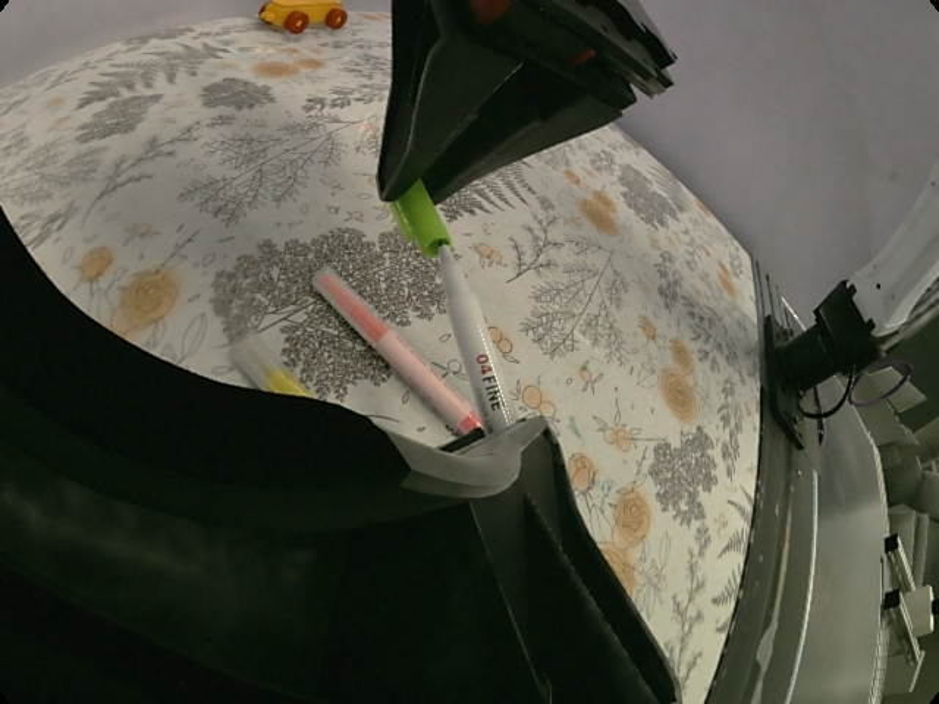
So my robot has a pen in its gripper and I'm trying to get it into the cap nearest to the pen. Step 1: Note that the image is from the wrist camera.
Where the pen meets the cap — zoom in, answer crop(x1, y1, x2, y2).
crop(360, 190, 510, 340)
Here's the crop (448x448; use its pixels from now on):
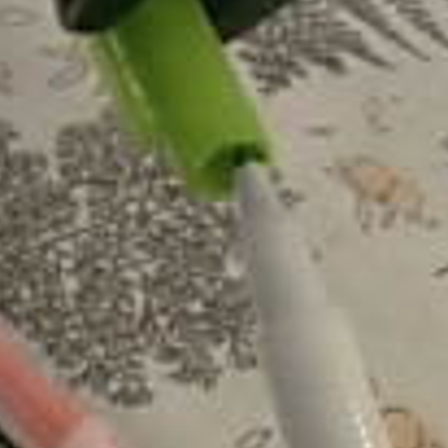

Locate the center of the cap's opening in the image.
x=230, y=169

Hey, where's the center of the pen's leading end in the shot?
x=240, y=145

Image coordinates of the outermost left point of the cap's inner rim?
x=198, y=186

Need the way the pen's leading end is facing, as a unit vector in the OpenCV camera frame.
[-0.29, -0.91, 0.28]

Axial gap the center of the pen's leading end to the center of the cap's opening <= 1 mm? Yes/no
Yes

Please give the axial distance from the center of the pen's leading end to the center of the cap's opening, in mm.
0.5 mm

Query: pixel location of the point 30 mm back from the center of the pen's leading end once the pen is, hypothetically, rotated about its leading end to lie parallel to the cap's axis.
x=350, y=366

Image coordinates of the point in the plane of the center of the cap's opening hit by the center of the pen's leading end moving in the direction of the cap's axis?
x=239, y=142

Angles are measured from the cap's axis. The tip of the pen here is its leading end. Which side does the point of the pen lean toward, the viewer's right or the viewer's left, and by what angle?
The viewer's right, 7°

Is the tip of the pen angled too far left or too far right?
Too far right

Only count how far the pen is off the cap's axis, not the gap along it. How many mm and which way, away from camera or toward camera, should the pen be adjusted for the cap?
4.1 mm away from the camera.

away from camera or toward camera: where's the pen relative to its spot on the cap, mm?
toward camera, 4.1 mm

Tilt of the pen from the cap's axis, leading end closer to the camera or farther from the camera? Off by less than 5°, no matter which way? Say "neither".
neither

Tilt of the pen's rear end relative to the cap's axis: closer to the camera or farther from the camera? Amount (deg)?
Farther, 2°
